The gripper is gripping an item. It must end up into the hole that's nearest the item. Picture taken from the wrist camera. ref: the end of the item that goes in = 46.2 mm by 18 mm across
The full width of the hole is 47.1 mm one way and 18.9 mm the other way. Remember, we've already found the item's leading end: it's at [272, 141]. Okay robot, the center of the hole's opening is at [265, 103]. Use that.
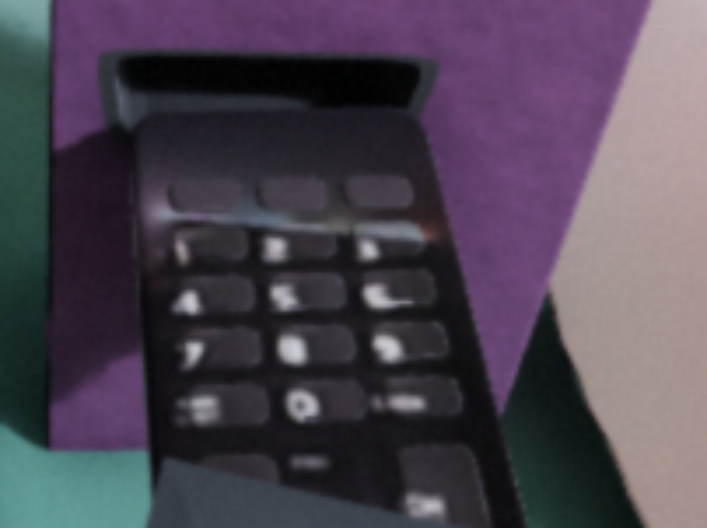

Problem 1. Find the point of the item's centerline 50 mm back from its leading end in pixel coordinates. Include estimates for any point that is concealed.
[313, 407]

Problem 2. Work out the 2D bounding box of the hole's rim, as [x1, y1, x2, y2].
[115, 54, 421, 149]

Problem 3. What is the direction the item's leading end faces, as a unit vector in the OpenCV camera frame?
[-0.11, -0.74, 0.67]

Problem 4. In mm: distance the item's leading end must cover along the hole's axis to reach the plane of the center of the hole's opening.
2.4 mm

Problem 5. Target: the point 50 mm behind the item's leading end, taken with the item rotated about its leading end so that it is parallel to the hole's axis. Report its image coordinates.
[308, 396]

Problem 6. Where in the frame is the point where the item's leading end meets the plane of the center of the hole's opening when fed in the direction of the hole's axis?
[270, 130]

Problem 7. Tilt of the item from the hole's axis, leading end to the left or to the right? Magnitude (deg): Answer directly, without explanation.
Left, 0.6°

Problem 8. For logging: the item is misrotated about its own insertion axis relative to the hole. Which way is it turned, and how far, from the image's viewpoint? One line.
counterclockwise 1.5 degrees

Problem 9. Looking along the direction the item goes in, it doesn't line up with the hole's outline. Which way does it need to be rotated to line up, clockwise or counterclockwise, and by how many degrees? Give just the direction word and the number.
clockwise 1.5

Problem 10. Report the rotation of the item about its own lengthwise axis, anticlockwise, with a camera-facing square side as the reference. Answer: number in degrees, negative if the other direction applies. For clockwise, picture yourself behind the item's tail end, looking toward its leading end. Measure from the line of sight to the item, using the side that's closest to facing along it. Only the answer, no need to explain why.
-11.3

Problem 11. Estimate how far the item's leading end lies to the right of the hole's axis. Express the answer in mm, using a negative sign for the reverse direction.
0.3

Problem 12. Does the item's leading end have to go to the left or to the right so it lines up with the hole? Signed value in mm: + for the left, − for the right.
0.3

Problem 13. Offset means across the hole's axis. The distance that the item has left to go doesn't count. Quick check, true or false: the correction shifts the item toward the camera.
True

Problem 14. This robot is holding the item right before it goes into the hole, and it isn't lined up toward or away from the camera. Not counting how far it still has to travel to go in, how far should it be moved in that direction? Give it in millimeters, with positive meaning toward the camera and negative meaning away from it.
+6.0 mm

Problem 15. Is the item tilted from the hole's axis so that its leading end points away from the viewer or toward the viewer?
Toward

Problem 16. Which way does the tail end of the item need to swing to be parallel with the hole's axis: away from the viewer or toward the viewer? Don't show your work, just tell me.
Toward

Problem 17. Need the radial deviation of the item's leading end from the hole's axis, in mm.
6.0 mm

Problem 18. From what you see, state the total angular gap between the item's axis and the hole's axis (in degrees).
3.2°
